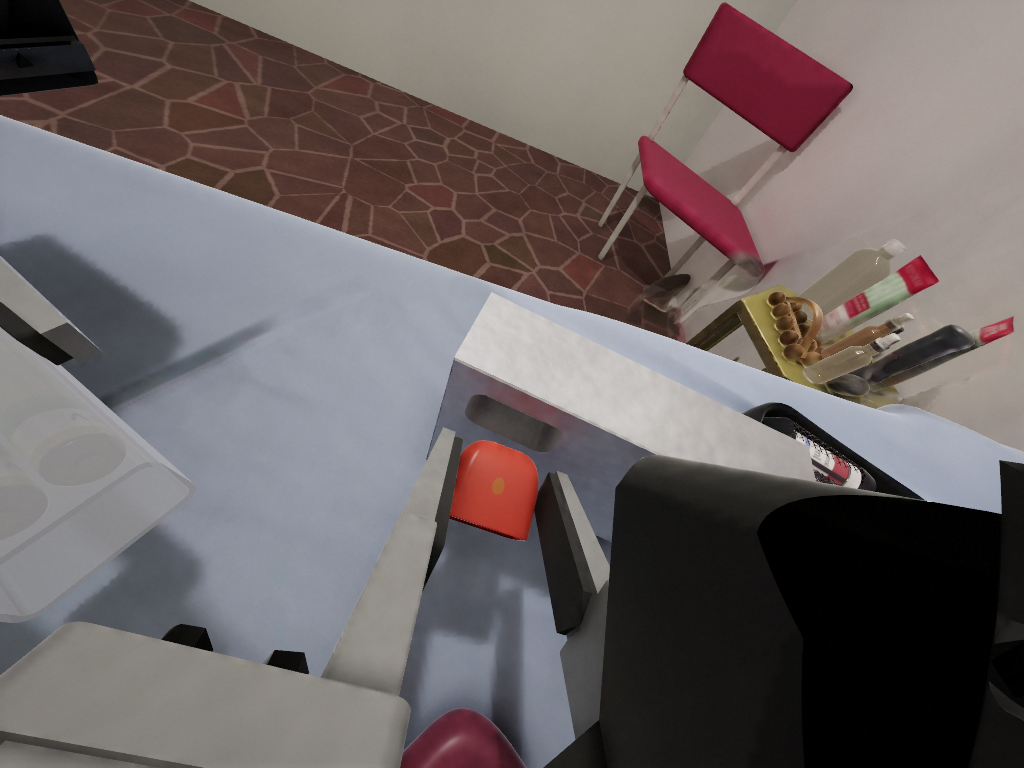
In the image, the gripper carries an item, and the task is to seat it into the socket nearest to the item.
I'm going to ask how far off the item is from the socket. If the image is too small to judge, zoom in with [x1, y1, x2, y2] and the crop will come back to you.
[390, 310, 640, 560]
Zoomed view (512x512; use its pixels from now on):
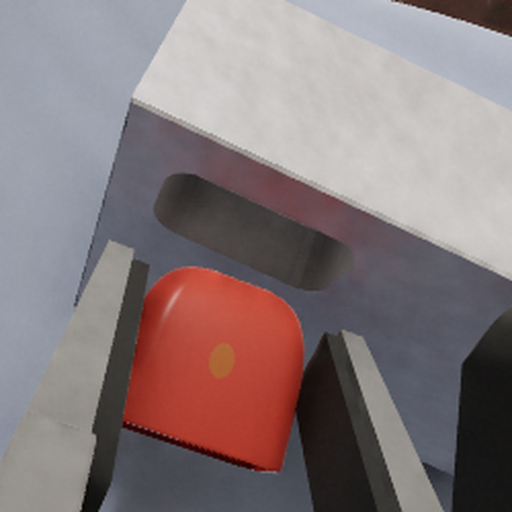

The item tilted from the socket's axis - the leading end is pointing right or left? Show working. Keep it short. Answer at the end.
Leading end at [233, 284]
20 mm back along its center line: [196, 407]
If it were straight, that would be at [189, 401]
The difference has a component of 9.0 px right
At about 6.67 px/mm, that's 9.0 / 6.67 = 1.3 mm
Its tail end leans asin(1.3 / 20) = 4° that way, so its leading end points left
Final answer: left

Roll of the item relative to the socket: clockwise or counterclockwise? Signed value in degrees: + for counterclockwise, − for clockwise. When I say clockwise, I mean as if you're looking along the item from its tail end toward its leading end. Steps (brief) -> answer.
Across its leading end, its midline runs from [177, 263] to [287, 304]
Matched to the socket, that would run from [176, 264] to [288, 304]
So it's rolled about 2° clockwise
Final answer: -2

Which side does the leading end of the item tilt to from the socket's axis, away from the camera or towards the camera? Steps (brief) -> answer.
If it were straight, the item would be seen about 66° from end-on
It's seen about 74° from end-on
Its tail end leans 74 - 66 = 8° away from the camera, so its leading end points towards the camera
Final answer: towards

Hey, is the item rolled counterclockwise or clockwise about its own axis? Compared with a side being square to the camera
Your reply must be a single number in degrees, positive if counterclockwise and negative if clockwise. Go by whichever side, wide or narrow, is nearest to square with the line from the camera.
-12

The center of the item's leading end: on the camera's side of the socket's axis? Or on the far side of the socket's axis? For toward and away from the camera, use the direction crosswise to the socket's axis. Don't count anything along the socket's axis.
far side

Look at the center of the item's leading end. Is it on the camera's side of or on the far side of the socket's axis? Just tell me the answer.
far side
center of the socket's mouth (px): [250, 236]
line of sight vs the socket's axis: 62°
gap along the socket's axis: 7.2 mm
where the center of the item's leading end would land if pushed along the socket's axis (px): [246, 248]
